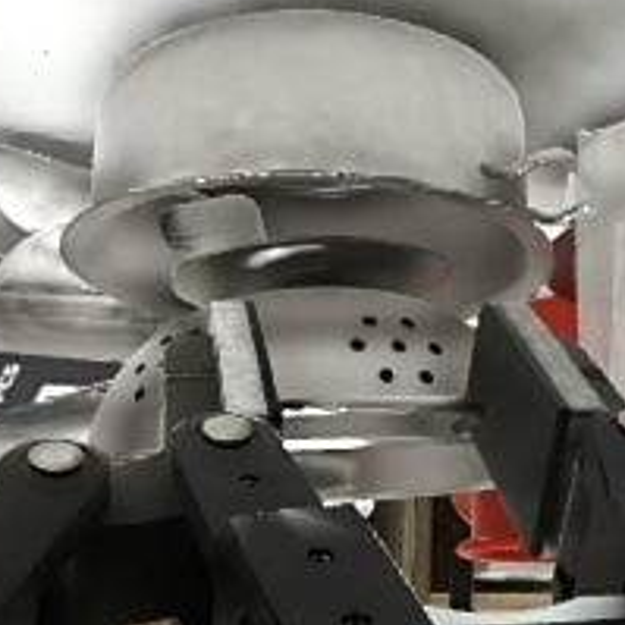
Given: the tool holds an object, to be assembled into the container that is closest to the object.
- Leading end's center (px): (311, 278)
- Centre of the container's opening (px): (307, 270)
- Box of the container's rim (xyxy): [84, 185, 530, 330]
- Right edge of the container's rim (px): (528, 276)
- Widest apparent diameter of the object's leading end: 279 px
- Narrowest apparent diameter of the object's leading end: 77 px
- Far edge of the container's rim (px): (305, 329)
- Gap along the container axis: 2.0 mm

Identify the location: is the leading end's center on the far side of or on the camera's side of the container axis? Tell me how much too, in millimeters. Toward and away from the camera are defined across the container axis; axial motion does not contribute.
1.4 mm to the camera's side

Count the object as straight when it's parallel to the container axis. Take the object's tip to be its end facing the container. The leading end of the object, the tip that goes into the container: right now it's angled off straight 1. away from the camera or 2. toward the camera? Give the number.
2
